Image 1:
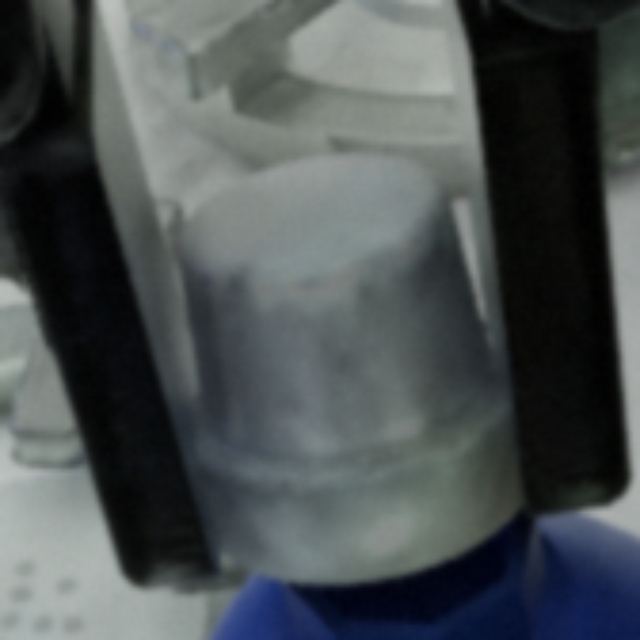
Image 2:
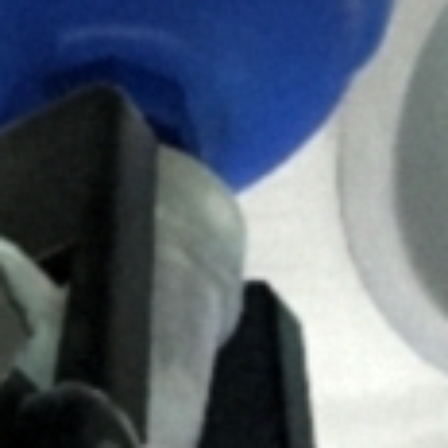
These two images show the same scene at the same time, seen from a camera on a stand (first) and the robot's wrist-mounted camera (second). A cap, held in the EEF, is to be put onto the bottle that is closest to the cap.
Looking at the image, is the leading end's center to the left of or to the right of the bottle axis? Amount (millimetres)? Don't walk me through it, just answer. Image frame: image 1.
Left, 1.9 mm

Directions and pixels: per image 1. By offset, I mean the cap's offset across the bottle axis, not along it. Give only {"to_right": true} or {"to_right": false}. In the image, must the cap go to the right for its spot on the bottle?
{"to_right": true}
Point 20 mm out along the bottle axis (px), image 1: (365, 347)

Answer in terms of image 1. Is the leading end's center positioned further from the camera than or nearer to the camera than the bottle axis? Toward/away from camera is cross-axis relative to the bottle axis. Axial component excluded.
Further

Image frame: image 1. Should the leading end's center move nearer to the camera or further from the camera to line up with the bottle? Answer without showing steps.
Nearer

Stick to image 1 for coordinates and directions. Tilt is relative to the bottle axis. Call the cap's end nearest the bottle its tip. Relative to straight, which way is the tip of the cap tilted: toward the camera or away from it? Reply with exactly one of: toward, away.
toward
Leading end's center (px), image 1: (370, 493)
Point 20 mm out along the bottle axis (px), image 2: (132, 319)
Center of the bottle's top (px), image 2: (110, 178)
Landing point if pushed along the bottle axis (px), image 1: (380, 537)
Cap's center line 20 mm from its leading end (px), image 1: (318, 254)
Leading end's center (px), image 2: (119, 226)
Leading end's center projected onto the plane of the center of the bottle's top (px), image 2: (114, 194)
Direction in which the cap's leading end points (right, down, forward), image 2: [0.05, -0.60, 0.80]
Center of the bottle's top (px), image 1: (406, 539)

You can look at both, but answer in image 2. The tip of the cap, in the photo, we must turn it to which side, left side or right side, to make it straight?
left

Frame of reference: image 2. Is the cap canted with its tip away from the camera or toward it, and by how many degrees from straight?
Tip toward the camera, 6°

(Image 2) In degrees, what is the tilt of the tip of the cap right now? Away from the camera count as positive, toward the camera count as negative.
-6°
